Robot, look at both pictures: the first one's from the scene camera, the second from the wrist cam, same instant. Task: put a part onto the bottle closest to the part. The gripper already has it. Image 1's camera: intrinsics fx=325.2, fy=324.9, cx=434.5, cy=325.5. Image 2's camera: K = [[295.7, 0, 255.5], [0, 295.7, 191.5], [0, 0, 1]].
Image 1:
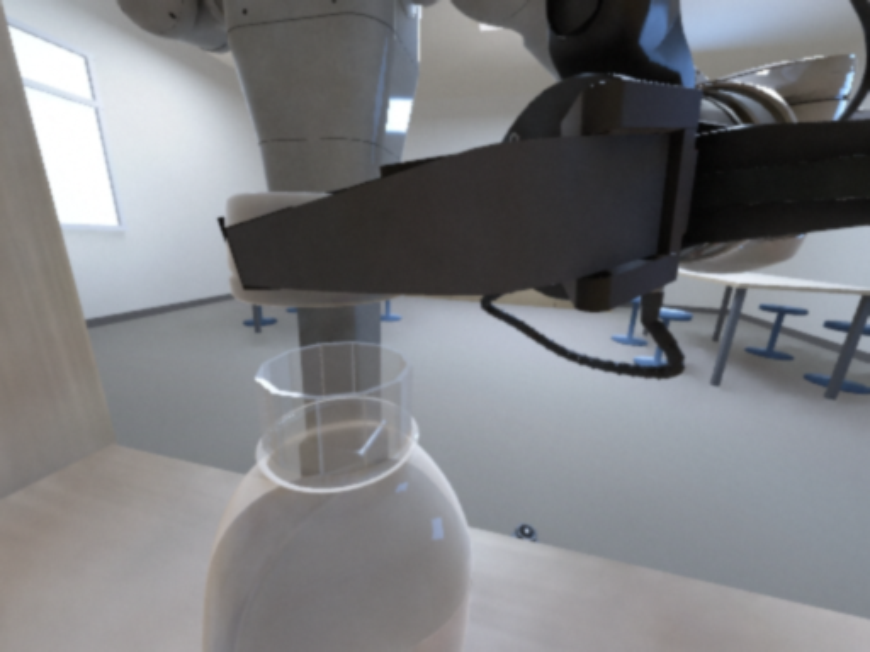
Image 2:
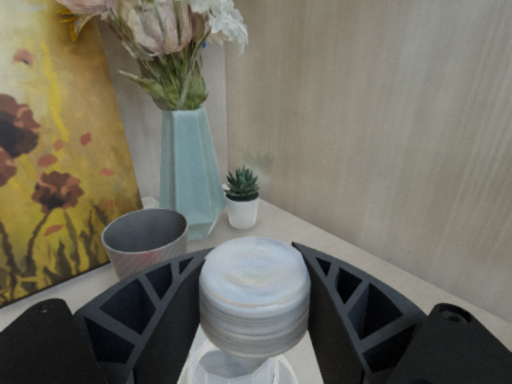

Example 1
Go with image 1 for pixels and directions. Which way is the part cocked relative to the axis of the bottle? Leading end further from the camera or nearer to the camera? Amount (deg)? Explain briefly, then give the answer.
If it were straight, the part would be seen about 81° from end-on
It's seen about 81° from end-on
Its top leans 81 - 81 = 0°
Final answer: 0°

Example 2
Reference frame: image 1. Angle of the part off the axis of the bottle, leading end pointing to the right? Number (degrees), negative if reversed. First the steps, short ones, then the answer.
Leading end at (328, 289)
10 mm back along its center line: (325, 248)
If it were straight, that would be at (326, 248)
The difference has a component of 1.1 px to the left
At about 4.39 px/mm, that's 1.1 / 4.39 = 0.3 mm
Its top leans asin(0.3 / 10) = 2° that way, so its leading end points to the right
Final answer: +2

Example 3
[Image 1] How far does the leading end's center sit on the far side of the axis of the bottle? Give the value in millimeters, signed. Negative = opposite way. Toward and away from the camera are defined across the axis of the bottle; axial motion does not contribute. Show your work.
Image 1: leading end at (328, 289), bottle at (339, 364)
Image 2: leading end at (254, 309), bottle at (233, 338)
Let g be the gap along the axis, d the offset away from image 1's camera, and s the offset to the right in image 1
s ≈ -1.7 mm
In image 1 it looks 18.5 mm out along the axis: 0.93 g + 0.36 d = 18.5
In image 2 it looks 8.4 mm across the axis (right is positive): 0.93 d - 0.37 s = 8.4
Solving: g = 16.7 mm, d = 8.4 mm
Final answer: +8.4
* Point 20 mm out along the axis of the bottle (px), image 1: (335, 280)
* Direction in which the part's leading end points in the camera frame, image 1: [-0.02, 0.96, 0.27]
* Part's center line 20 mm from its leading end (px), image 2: (255, 266)
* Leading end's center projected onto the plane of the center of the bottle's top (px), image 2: (254, 339)
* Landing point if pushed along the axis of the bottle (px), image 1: (331, 353)
